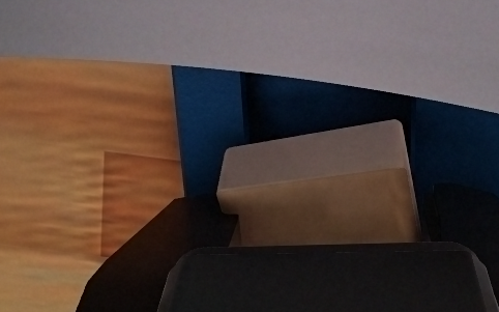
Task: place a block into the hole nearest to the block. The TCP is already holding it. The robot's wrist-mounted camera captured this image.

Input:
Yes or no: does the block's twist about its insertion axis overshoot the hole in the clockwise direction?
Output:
No

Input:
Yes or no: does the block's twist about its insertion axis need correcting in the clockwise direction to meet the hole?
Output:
Yes

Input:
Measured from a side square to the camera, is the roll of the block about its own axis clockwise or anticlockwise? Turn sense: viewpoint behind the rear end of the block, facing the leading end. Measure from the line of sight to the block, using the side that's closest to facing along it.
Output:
anticlockwise

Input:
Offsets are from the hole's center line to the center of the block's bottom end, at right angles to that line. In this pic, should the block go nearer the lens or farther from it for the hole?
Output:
Nearer

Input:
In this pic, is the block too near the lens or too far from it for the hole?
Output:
Too far

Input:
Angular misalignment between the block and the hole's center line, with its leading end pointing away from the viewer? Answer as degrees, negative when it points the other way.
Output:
-7
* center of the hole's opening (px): [329, 115]
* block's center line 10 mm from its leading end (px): [328, 240]
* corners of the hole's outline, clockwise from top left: [237, 35], [417, 30], [414, 190], [248, 193]
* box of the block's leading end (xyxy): [223, 116, 426, 282]
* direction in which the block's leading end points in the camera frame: [0.04, -0.52, 0.85]
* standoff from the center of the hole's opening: 14.7 mm
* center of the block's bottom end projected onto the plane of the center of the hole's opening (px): [328, 167]
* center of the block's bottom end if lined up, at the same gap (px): [329, 149]
